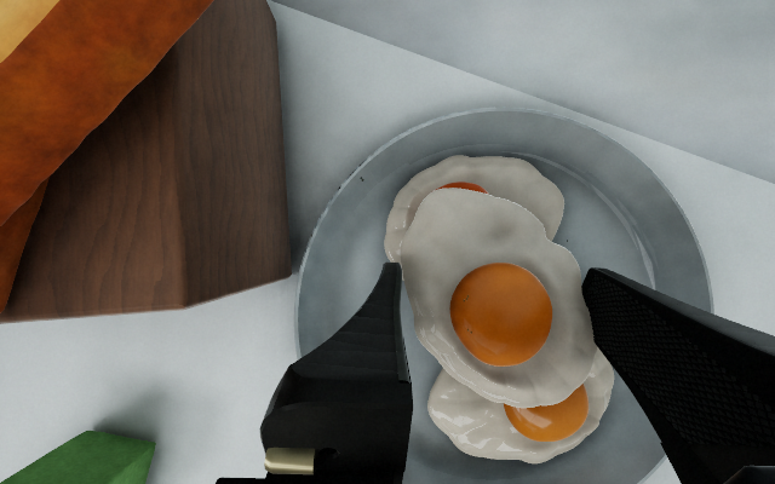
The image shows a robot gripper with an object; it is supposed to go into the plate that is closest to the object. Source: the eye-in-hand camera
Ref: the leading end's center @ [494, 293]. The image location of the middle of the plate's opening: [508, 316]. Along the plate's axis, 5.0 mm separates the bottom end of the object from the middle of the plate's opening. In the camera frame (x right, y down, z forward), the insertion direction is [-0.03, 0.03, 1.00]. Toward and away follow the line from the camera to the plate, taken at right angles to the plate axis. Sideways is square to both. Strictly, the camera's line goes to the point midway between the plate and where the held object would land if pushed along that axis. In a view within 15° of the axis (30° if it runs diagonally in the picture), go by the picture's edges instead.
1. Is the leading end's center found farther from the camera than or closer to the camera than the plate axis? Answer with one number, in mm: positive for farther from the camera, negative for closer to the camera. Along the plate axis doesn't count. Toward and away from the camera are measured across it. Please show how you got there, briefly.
Leading end at [494, 293], plate at [508, 316]
Gap along the axis ≈ 5.0 mm
Pushed straight in, it lands at [490, 292]
Its miss has a component of 26.7 px closer to the camera
Scale that way ≈ 2.34 px/mm
Offset = 26.7 / 2.34 = 11.4 mm
=> -11.4
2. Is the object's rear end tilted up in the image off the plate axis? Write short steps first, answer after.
Leading end at [494, 293]
10 mm back along its center line: [505, 295]
If it were straight, that would be at [505, 297]
The difference has a component of 2.6 px up in the image
At about 2.68 px/mm, that's 2.6 / 2.68 = 1.0 mm
Its rear end leans asin(1.0 / 10) = 6° that way, so its leading end points down in the image
=> Yes
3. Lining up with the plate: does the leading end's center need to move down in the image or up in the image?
Down
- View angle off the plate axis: 27°
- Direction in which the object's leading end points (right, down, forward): [-0.05, 0.13, 0.99]
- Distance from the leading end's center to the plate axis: 13.0 mm
